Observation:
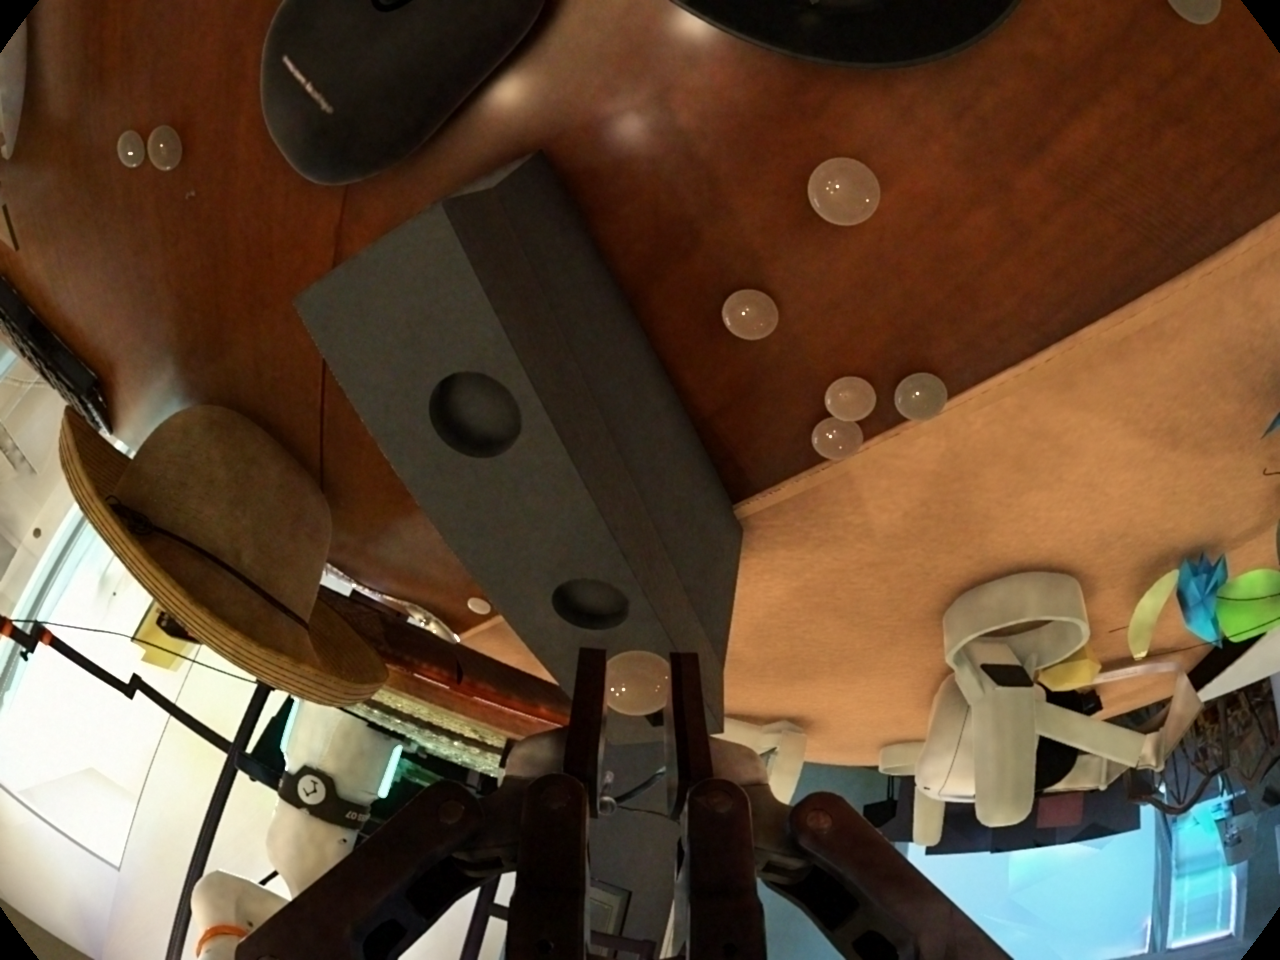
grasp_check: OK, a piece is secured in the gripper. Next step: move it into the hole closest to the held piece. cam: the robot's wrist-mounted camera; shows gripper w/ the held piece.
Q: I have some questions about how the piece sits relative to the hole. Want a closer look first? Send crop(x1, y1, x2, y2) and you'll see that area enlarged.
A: crop(470, 460, 800, 790)
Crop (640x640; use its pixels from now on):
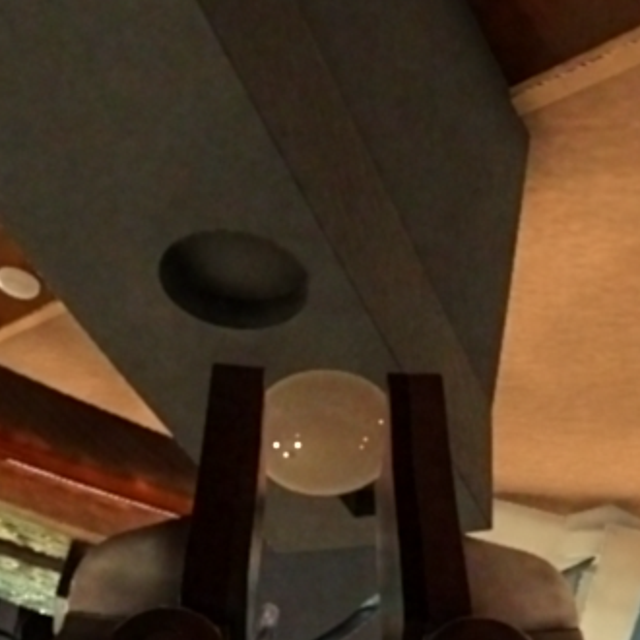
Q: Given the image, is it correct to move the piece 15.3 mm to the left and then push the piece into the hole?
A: Not yet. Swing the piece's back end 2 deg to the left and 15 deg further from the camera, pivoting on its leading end. Then make that move, and slide it straight in.
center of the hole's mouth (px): [233, 282]
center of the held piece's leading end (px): [324, 413]
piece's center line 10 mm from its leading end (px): [322, 465]
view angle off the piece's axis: 42 deg
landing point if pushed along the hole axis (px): [336, 302]
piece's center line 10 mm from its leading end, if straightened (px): [316, 477]
